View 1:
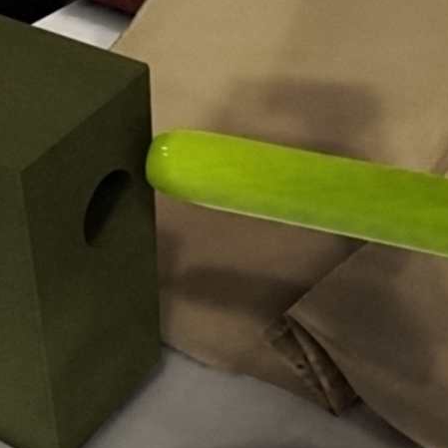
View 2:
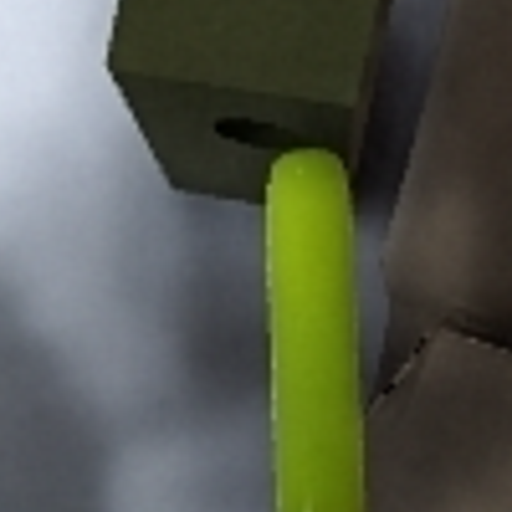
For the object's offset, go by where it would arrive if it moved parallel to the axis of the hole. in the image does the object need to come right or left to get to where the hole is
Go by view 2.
left
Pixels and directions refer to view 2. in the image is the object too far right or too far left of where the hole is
too far right
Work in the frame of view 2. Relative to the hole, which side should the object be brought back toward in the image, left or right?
Left
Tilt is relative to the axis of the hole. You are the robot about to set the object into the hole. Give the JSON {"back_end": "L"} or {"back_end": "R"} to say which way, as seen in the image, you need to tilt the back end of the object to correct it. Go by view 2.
{"back_end": "L"}
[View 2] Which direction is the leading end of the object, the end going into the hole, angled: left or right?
left
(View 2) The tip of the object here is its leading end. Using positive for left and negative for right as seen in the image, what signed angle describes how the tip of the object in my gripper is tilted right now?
15°
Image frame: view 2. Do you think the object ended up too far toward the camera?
Yes
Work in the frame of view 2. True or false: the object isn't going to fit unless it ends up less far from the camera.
False
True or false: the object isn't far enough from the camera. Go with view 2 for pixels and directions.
True
